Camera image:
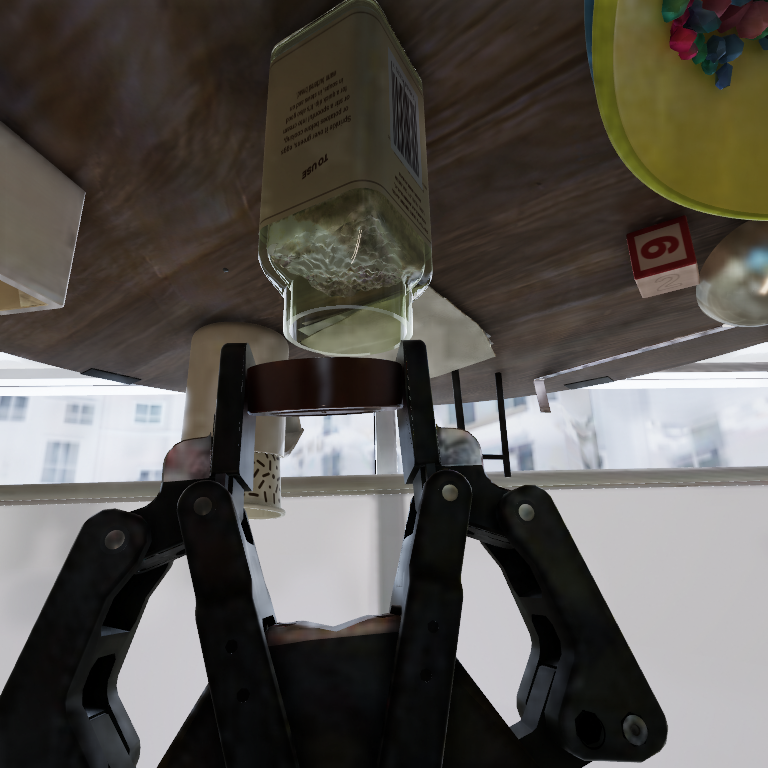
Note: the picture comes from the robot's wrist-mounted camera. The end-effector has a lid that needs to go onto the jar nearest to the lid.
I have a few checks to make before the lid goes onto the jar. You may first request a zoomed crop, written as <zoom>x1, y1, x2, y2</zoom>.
<zoom>200, 130, 530, 460</zoom>
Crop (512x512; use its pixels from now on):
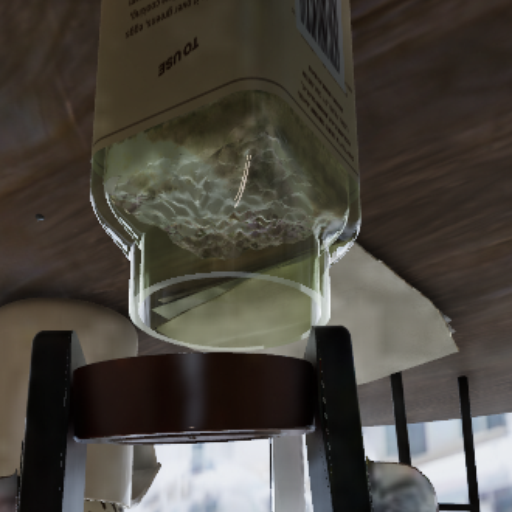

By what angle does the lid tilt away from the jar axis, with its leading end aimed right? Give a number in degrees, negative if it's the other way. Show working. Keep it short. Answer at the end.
Leading end at (194, 371)
10 mm back along its center line: (196, 424)
If it were straight, that would be at (193, 423)
The difference has a component of 2.5 px right
At about 5.45 px/mm, that's 2.5 / 5.45 = 0.5 mm
Its rear end leans asin(0.5 / 10) = 3° that way, so its leading end points left
Answer: -3

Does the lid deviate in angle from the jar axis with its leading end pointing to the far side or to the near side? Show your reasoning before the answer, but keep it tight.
If it were straight, the lid would be seen about 71° from end-on
It's seen about 82° from end-on
Its rear end leans 82 - 71 = 11° to the far side, so its leading end points to the near side
Answer: Near side

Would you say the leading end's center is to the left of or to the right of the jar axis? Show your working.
Leading end at (194, 371), jar at (230, 316)
Gap along the axis ≈ 11.2 mm
Pushed straight on, it lands at (195, 316)
Its miss has a component of 35.0 px left
Scale that way ≈ 5.23 px/mm
Offset = 35.0 / 5.23 = 6.7 mm
Answer: Left

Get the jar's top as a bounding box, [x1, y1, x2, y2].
[128, 271, 330, 350]

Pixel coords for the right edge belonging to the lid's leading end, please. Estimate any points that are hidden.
(314, 367)

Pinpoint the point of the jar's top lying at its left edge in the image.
(128, 314)

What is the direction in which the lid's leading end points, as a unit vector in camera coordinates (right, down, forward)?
[-0.05, -0.99, 0.10]

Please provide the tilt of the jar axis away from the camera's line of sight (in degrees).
67°
